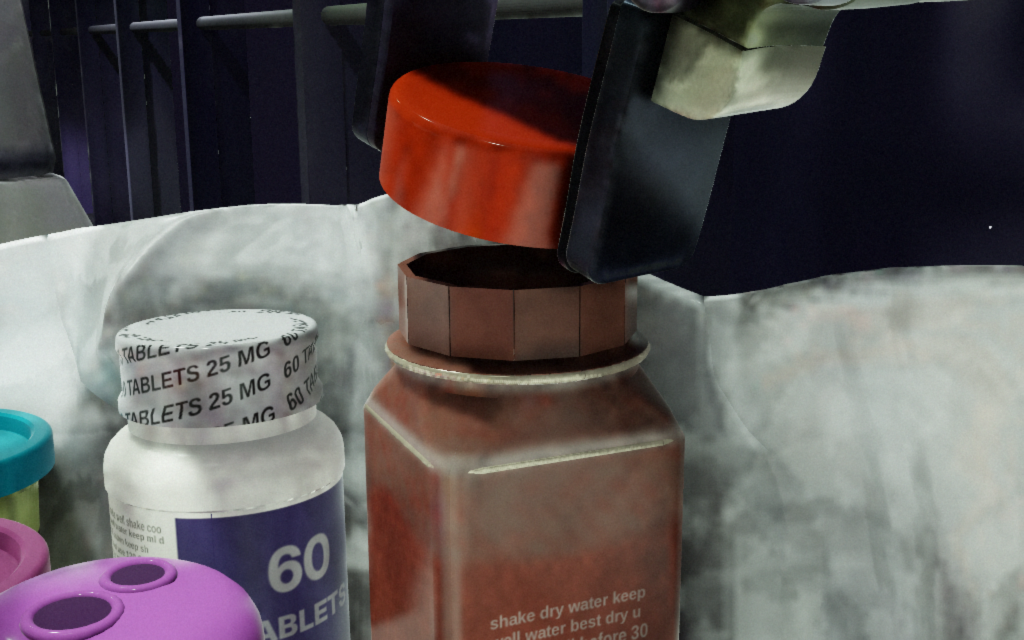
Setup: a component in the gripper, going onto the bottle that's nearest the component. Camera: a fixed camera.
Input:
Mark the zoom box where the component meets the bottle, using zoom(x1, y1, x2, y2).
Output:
zoom(230, 0, 700, 470)
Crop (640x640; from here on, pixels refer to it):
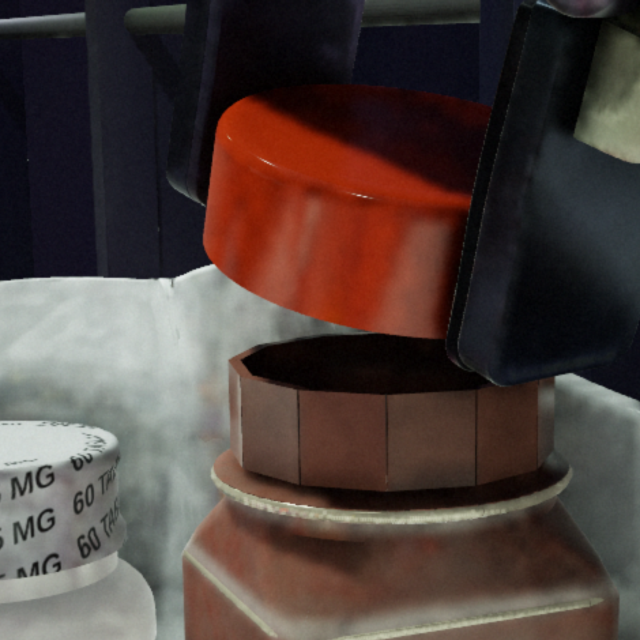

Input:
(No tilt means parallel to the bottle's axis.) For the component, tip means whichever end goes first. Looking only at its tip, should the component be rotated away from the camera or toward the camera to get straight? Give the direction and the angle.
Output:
Toward the camera, 15°

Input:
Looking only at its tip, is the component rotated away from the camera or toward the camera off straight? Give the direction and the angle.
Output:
Away from the camera, 15°

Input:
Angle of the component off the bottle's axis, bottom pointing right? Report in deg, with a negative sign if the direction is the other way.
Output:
-8

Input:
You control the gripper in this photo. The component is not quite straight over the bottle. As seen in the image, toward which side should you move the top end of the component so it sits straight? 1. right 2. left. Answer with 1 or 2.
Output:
2

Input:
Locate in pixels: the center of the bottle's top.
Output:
(391, 357)

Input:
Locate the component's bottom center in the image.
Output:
(393, 260)

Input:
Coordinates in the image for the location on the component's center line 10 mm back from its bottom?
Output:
(406, 177)

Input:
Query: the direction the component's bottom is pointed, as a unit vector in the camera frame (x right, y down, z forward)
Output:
[-0.14, 0.87, 0.47]

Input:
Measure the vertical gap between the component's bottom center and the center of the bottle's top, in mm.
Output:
11.4 mm

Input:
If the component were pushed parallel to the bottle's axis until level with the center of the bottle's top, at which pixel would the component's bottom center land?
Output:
(394, 357)

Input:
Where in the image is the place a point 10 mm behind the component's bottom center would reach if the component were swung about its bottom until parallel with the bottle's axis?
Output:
(393, 172)

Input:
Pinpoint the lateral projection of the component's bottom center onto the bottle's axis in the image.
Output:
(390, 260)

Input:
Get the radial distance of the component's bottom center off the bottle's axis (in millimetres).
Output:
0.5 mm
